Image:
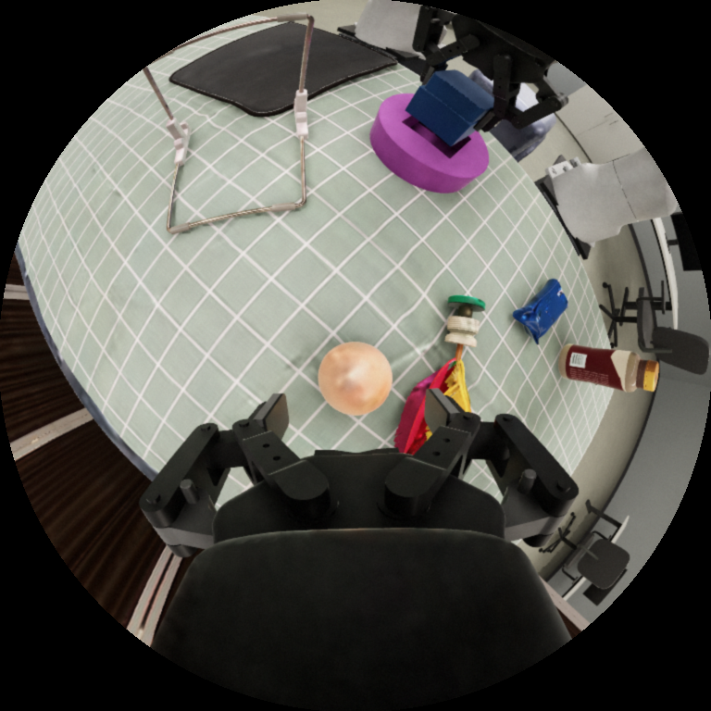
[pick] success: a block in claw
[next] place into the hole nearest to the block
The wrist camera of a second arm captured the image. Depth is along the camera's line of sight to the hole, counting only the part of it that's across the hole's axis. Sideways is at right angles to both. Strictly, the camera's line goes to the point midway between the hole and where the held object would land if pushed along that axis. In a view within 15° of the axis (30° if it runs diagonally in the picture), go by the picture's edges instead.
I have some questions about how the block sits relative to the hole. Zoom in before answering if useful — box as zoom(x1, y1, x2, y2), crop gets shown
zoom(340, 80, 500, 240)
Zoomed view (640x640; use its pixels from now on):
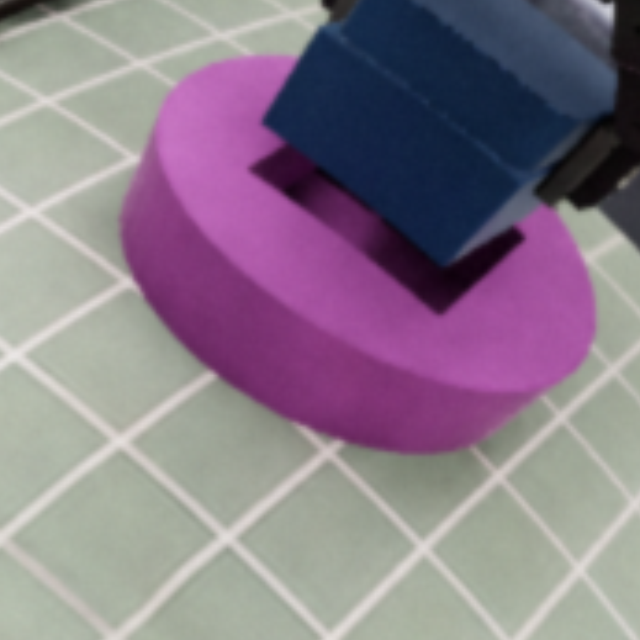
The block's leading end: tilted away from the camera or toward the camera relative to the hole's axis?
Toward
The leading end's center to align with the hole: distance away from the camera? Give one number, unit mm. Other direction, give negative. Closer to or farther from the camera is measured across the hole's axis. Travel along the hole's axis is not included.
-0.4
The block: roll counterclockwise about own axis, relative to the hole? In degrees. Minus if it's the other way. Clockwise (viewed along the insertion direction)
-4
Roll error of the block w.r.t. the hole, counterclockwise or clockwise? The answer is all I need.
Clockwise
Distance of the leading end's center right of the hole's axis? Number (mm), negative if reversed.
-4.3
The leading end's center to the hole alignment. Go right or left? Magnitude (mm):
Right, 4.3 mm
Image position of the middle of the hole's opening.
(397,200)
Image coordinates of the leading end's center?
(404,166)
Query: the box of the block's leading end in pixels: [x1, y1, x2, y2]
[257, 84, 530, 269]
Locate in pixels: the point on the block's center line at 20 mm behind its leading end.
(440,123)
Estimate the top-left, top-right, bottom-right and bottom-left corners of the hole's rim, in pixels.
(245,168), (357,104), (527,237), (439,317)
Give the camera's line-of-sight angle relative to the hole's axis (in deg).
55°
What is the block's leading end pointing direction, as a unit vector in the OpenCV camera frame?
[-0.24, -0.05, 0.97]
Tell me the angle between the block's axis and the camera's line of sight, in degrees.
61°
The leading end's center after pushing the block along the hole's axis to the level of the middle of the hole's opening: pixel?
(385,191)
